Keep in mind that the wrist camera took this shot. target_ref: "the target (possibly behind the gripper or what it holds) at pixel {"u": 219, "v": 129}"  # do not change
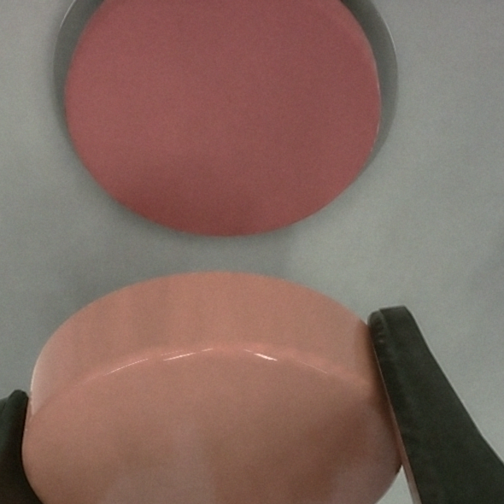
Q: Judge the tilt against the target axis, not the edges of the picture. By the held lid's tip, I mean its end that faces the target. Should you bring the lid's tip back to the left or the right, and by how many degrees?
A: The right, 5.0°
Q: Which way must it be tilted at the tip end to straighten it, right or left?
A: right
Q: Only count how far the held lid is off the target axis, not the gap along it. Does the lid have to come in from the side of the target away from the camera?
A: Yes
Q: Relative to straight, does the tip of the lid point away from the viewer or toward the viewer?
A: away
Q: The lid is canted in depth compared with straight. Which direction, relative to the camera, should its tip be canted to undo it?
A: Toward the camera
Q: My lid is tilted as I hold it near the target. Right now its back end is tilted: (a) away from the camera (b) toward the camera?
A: b
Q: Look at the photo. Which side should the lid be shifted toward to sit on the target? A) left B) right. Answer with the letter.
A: A
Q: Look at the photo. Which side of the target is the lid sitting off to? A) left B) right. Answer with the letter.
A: B
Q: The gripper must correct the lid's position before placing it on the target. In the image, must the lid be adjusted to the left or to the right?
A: To the left
